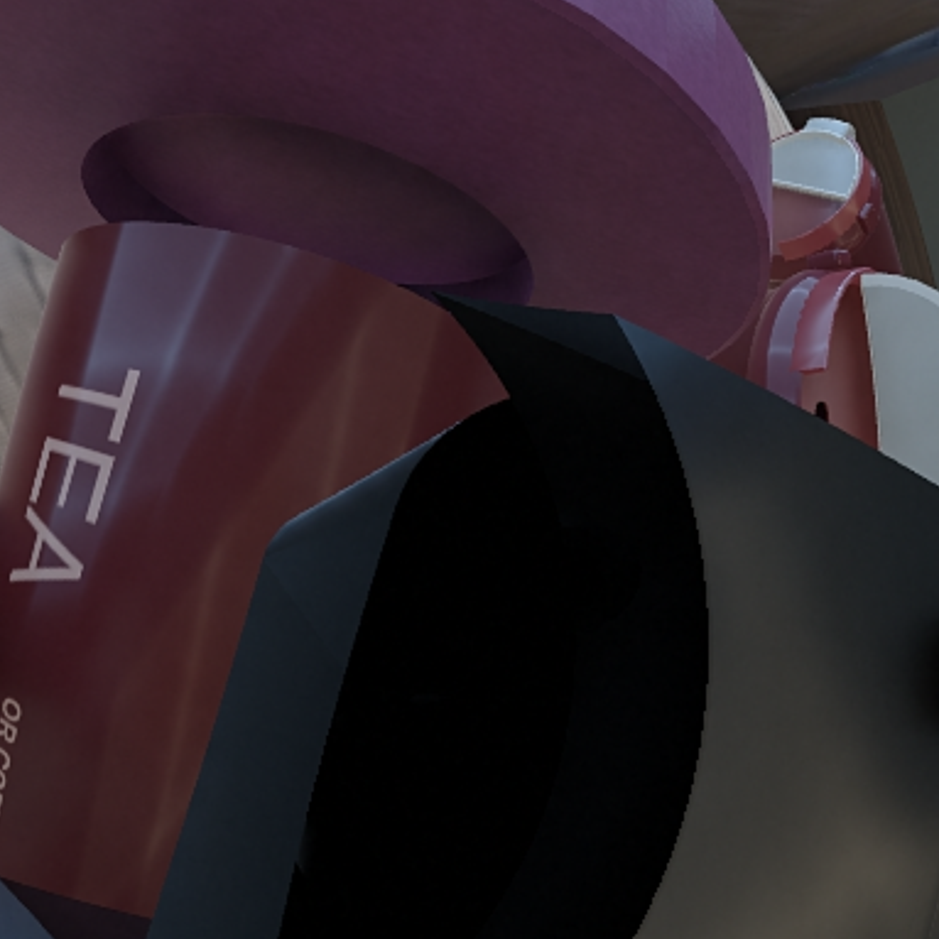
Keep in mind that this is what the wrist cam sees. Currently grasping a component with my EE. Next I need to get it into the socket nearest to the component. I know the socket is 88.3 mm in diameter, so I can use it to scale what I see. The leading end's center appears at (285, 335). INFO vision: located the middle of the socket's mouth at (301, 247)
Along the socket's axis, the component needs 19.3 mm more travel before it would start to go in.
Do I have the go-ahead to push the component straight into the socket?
Not yet. Move the component 5.7 mm farther from the camera. Then slide it straight in.

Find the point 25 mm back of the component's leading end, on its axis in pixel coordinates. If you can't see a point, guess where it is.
(242, 470)

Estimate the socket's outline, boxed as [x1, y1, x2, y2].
[81, 113, 534, 336]

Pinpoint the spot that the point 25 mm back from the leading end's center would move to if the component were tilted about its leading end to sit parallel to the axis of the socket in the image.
(245, 471)

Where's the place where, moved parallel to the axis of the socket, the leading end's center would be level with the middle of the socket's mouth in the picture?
(313, 238)
